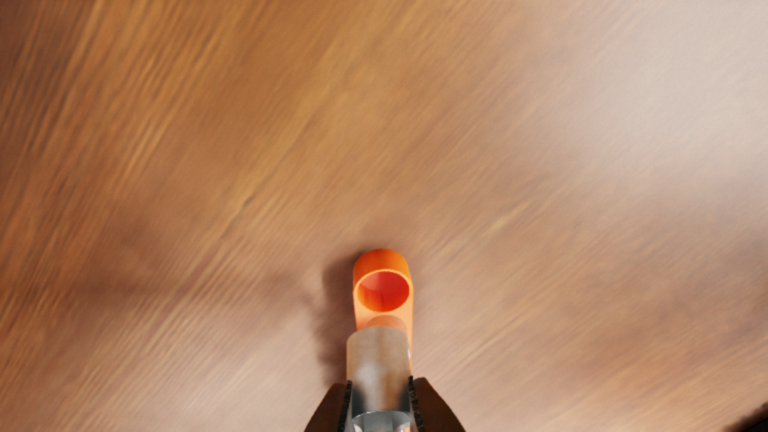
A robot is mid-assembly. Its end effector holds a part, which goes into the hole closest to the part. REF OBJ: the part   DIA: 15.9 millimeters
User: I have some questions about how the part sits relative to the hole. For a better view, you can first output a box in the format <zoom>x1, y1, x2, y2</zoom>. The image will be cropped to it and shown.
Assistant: <zoom>280, 222, 490, 432</zoom>
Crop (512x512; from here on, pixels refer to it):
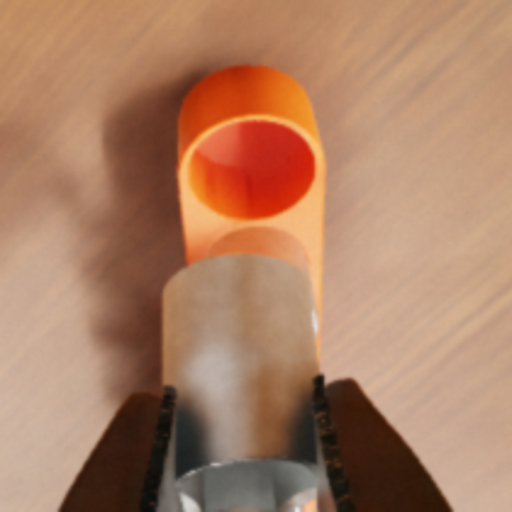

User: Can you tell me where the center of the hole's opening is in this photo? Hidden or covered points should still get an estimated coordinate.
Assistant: (251, 171)

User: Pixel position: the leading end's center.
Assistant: (235, 289)

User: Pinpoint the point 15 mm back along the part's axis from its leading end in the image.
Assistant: (245, 430)

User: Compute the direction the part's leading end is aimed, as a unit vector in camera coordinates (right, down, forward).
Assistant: [-0.08, -0.68, 0.73]

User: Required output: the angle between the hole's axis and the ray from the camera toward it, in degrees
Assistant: 40 degrees

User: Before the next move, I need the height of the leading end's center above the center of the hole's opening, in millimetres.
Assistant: 19.3 mm

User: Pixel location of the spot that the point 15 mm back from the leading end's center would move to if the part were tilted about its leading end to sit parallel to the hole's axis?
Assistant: (245, 409)

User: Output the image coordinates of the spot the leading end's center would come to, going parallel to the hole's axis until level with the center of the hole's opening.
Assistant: (226, 172)

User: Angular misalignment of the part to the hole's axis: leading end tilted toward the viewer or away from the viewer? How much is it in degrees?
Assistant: toward, 14 degrees

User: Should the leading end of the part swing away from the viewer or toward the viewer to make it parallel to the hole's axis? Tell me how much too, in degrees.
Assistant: away, 14 degrees

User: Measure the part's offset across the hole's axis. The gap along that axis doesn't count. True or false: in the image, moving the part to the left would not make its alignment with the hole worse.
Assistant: False

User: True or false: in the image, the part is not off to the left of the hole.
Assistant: False
